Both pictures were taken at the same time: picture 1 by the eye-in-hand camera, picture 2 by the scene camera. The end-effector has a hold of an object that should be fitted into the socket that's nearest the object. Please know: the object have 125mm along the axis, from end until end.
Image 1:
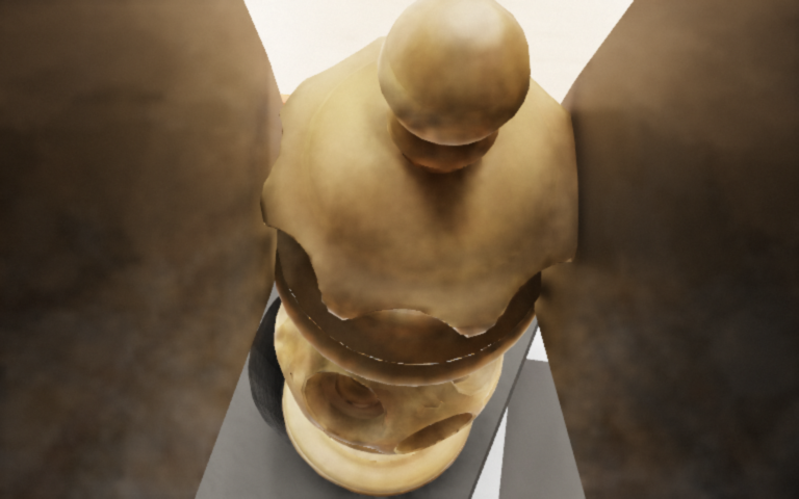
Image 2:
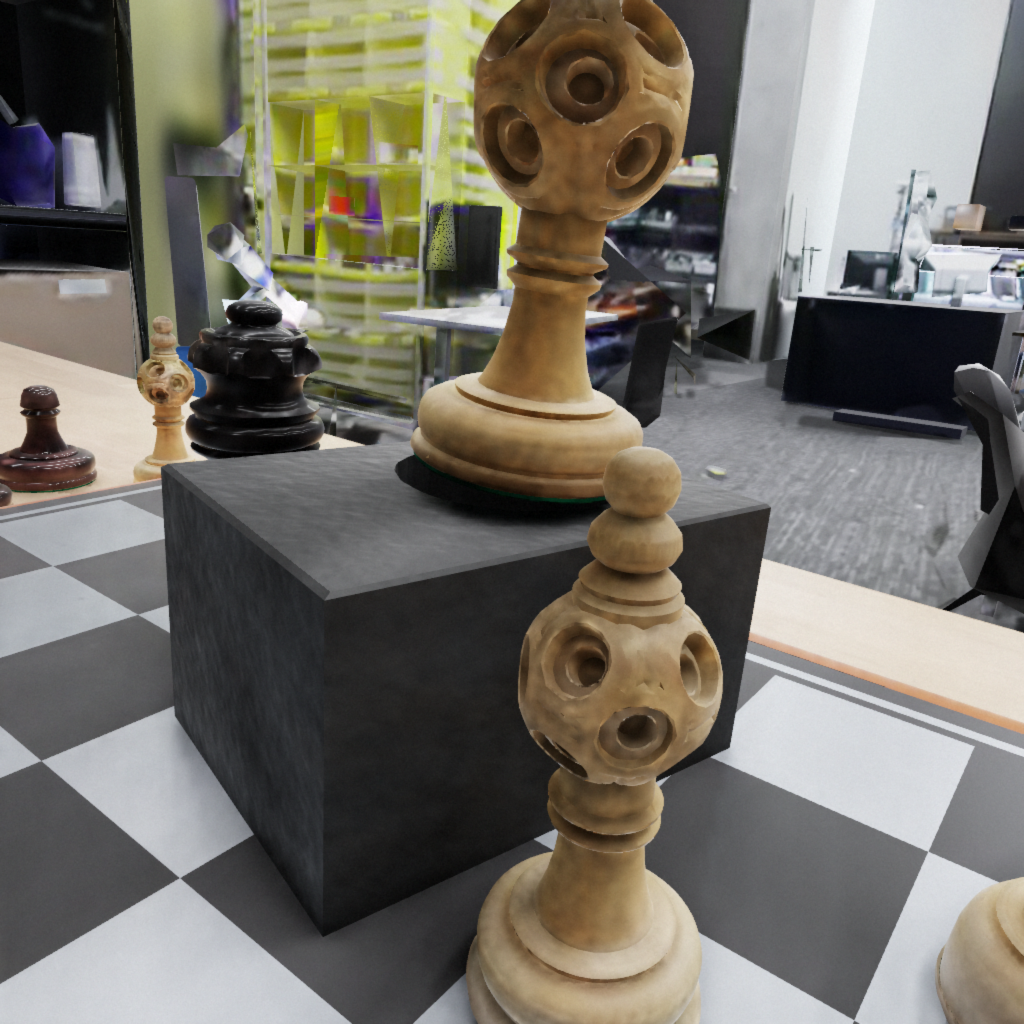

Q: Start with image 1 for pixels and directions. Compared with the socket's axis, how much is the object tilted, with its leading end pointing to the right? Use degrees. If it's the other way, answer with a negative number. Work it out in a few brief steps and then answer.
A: Leading end at (379, 397)
50 mm back along its center line: (386, 336)
If it were straight, that would be at (356, 339)
The difference has a component of 29.7 px to the right
At about 7.21 px/mm, that's 29.7 / 7.21 = 4.1 mm
Its rear end leans asin(4.1 / 50) = 5° that way, so its leading end points to the left
So: -5

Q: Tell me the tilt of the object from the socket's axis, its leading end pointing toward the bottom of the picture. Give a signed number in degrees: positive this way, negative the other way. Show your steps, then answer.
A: Leading end at (379, 397)
50 mm back along its center line: (386, 336)
If it were straight, that would be at (356, 339)
The difference has a component of 3.8 px toward the top of the picture
At about 7.07 px/mm, that's 3.8 / 7.07 = 0.5 mm
Its rear end leans asin(0.5 / 50) = 1° that way, so its leading end points toward the bottom of the picture
So: 1

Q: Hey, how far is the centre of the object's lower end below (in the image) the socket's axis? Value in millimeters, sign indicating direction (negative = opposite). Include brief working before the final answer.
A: Leading end at (379, 397), socket at (349, 360)
Gap along the axis ≈ 4.5 mm
Pushed straight in, it lands at (380, 401)
Its miss has a component of 41.4 px toward the bottom of the picture
Scale that way ≈ 5.01 px/mm
Offset = 41.4 / 5.01 = 8.3 mm
So: 8.3
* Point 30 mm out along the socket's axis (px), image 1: (332, 324)
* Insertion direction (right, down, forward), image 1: [0.04, 0.32, 0.95]
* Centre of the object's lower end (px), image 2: (523, 464)
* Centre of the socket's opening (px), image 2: (512, 474)
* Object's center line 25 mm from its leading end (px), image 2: (548, 308)
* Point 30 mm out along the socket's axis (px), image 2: (525, 298)
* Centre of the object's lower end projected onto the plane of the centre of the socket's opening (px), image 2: (521, 491)

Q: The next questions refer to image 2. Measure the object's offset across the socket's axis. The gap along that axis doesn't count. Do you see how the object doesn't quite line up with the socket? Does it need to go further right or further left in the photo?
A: It needs to go further left.

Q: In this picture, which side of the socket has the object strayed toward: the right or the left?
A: It has strayed toward the right.
